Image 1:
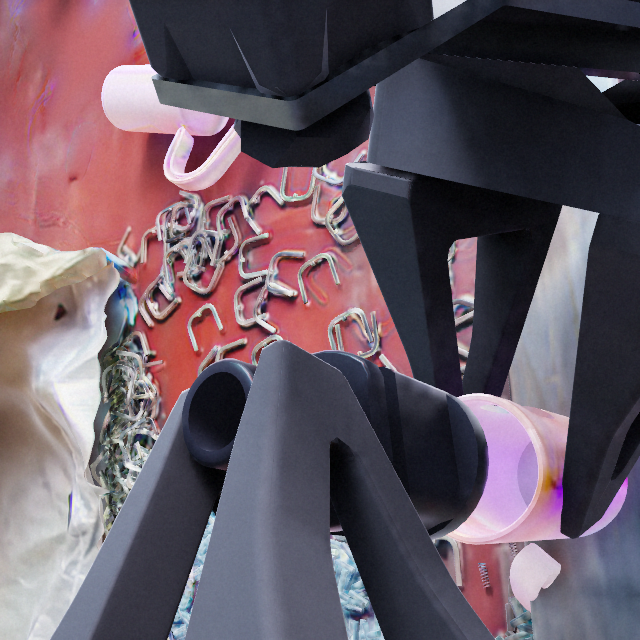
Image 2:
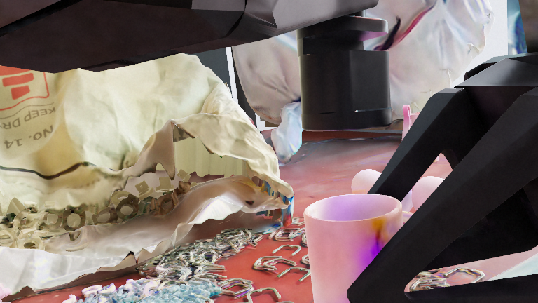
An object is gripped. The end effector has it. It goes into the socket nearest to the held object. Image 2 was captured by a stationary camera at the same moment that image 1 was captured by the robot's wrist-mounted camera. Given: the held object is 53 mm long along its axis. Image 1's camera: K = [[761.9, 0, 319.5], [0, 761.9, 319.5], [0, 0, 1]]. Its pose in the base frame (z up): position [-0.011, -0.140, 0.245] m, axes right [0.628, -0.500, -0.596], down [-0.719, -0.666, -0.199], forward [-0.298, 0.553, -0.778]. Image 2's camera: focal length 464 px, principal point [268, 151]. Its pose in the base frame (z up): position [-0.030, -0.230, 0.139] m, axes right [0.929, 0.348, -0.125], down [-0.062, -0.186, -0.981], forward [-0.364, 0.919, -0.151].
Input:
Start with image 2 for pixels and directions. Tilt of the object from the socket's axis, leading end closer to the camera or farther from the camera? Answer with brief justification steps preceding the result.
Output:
If it were straight, the object would be seen about 83° from end-on
It's seen about 87° from end-on
Its rear end leans 87 - 83 = 4° farther from the camera, so its leading end points closer to the camera
Answer: Closer
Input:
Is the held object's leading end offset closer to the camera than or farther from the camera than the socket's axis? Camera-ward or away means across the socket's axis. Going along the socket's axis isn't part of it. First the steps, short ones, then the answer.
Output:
Image 2: leading end at [346, 127], socket at [351, 206]
Image 1: leading end at [421, 463], socket at [472, 467]
Let g be the gap along the axis, d the offset away from image 2's camera, and s the offset to the right in image 2
s ≈ 0.9 mm
In image 2 it looks 24.0 mm out along the axis: 0.96 g + 0.28 d = 24.0
In image 1 it looks 9.1 mm out along the axis: 0.43 g + 0.77 d - 0.48 s = 9.1
Solving: g = 25.6 mm, d = -1.9 mm
Answer: Closer
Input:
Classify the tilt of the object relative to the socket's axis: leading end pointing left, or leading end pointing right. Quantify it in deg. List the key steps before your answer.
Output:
Leading end at [346, 127]
30 mm back along its center line: [341, 28]
If it were straight, that would be at [336, 27]
The difference has a component of 4.9 px right
At about 3.4 px/mm, that's 4.9 / 3.4 = 1.4 mm
Its rear end leans asin(1.4 / 30) = 3° that way, so its leading end points left
Answer: 3° left
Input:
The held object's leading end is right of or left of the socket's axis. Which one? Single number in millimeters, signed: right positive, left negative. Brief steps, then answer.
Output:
Leading end at [346, 127], socket at [351, 206]
Gap along the axis ≈ 25.7 mm
Pushed straight in, it lands at [354, 208]
Its miss has a component of 2.9 px right
Scale that way ≈ 3.19 px/mm
Offset = 2.9 / 3.19 = 0.9 mm
Answer: 0.9
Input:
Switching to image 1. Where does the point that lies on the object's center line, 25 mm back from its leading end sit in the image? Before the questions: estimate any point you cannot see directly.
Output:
[341, 442]
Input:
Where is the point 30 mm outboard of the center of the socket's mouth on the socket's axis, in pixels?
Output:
[399, 459]
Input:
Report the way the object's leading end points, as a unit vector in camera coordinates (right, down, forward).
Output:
[0.61, 0.27, 0.75]
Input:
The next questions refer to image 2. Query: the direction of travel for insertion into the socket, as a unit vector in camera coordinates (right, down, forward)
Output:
[0.13, 0.98, 0.15]
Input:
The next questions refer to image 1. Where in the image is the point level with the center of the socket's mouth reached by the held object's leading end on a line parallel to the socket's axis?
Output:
[482, 469]
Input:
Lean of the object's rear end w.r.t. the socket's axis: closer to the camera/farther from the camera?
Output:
Farther
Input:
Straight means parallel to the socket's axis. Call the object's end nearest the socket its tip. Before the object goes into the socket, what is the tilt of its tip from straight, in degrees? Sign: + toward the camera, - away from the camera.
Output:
+2°
